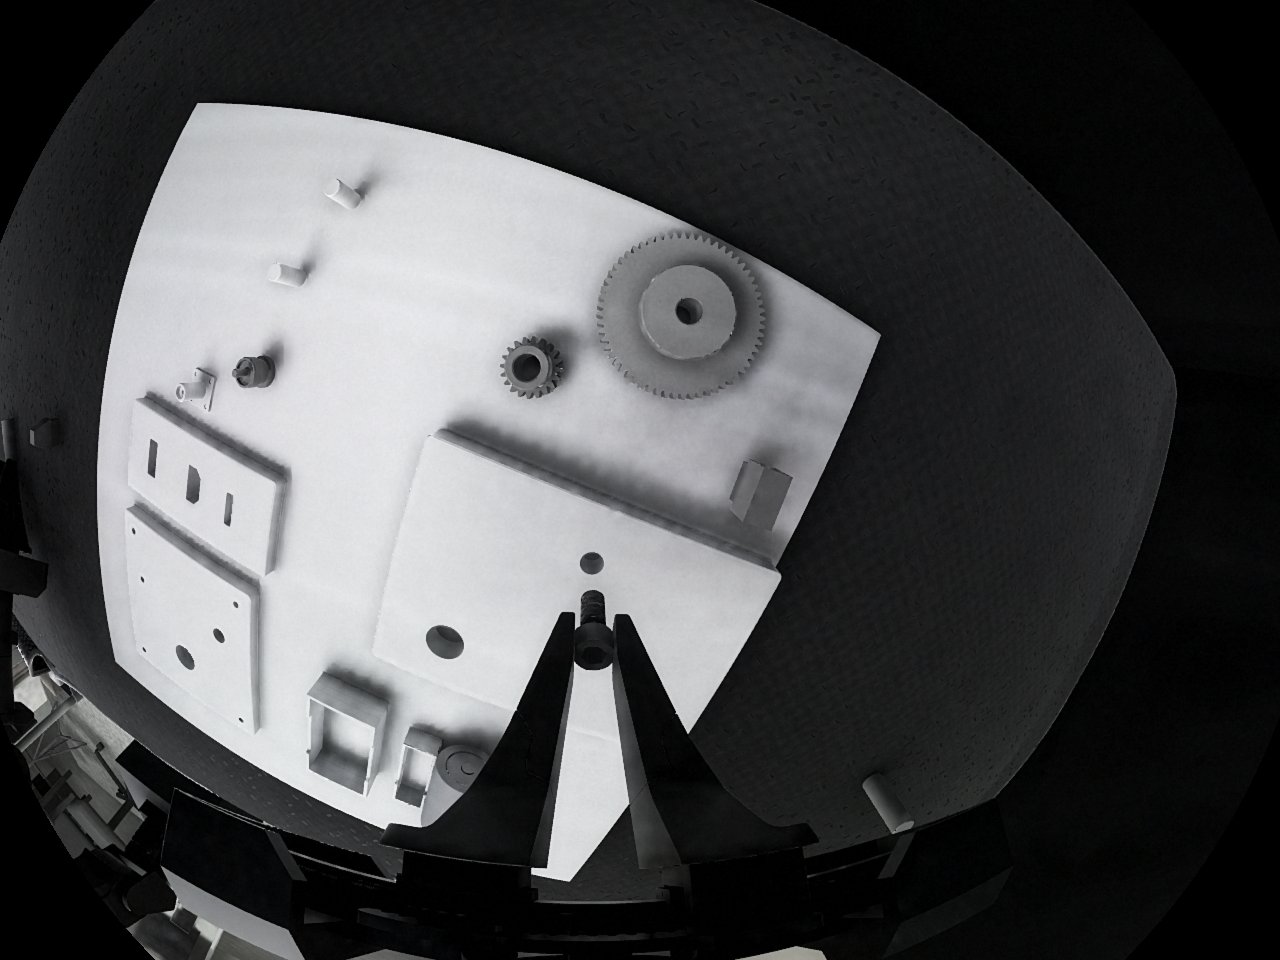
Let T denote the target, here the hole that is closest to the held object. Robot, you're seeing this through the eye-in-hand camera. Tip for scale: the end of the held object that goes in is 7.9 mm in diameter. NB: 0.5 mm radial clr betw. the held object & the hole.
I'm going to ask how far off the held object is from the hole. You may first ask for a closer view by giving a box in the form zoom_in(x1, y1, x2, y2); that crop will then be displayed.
zoom_in(520, 530, 670, 680)
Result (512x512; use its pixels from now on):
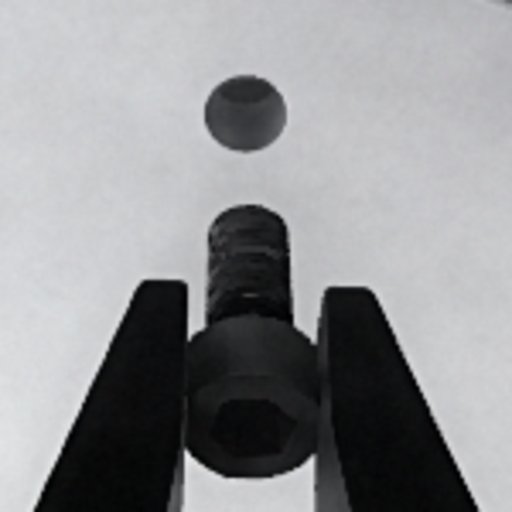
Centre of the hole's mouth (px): (245, 114)
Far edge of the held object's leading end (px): (248, 267)
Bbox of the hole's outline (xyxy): [205, 76, 286, 151]
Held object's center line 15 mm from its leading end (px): (249, 330)
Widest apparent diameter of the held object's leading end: 81 px
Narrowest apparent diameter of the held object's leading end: 65 px
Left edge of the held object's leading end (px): (206, 234)
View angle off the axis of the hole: 23°
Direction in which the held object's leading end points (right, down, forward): [-0.10, -0.36, 0.93]
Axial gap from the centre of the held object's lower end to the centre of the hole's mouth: 2.46 cm
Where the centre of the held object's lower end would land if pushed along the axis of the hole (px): (246, 133)
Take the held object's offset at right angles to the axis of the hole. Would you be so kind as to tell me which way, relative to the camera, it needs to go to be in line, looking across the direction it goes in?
Toward the camera
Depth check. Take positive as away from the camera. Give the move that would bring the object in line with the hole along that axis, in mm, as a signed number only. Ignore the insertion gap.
-2.3
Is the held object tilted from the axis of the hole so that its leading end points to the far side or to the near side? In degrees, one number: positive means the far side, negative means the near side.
-8
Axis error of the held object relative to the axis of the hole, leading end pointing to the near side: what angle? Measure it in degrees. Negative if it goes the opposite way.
8
